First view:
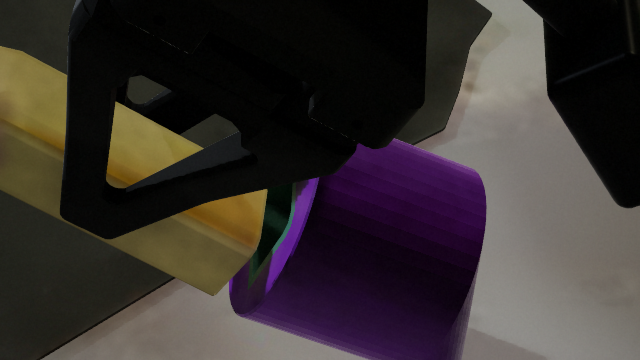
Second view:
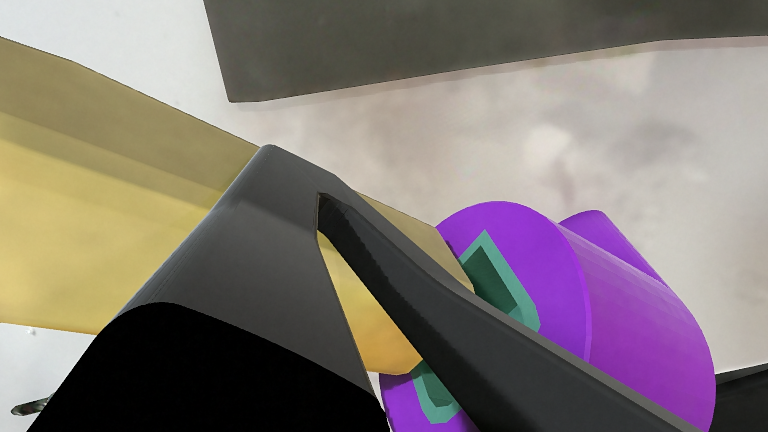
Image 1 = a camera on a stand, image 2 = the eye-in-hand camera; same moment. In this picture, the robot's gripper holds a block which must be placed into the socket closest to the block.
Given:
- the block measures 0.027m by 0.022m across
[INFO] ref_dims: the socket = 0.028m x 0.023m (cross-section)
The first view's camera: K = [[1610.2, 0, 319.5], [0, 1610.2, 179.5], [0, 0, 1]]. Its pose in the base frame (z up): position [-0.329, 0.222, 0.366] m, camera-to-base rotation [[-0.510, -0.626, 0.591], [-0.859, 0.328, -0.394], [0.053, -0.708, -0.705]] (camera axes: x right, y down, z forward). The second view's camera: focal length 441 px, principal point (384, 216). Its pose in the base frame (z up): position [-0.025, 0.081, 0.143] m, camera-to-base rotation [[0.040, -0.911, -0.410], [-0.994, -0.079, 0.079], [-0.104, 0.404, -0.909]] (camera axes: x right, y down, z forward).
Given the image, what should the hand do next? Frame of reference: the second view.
Swing the block's rear end 8 degrees farther from the camera, pivoting on its leading end. Shift the block 2.2 mm down in the image and 9.2 mm closer to the camera. Then slide it straight in.

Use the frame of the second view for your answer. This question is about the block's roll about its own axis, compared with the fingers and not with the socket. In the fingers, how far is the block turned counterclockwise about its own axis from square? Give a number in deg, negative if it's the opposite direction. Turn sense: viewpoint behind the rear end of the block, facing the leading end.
-1

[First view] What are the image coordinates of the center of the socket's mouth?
(273, 210)

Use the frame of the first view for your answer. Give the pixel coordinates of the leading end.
(243, 236)

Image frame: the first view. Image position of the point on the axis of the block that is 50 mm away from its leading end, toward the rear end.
(73, 148)

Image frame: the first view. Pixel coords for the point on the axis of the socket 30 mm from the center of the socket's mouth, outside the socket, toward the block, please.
(165, 172)

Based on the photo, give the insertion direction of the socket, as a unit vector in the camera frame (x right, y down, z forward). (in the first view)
[0.90, 0.33, 0.29]

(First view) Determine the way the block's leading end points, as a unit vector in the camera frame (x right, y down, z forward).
[0.83, 0.45, 0.33]

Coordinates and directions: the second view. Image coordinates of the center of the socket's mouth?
(458, 328)

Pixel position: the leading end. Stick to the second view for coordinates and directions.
(419, 304)

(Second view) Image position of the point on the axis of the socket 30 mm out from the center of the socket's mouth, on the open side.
(336, 289)

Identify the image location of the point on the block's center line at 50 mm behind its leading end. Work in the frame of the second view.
(197, 240)

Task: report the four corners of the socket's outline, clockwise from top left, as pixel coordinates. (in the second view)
(480, 245), (533, 329), (435, 417), (404, 327)

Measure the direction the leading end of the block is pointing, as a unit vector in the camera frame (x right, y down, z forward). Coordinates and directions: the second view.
[0.72, 0.32, 0.61]

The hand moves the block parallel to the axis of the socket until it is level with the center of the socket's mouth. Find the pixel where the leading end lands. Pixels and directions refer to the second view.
(434, 309)

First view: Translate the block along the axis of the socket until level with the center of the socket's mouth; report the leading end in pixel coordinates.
(258, 242)
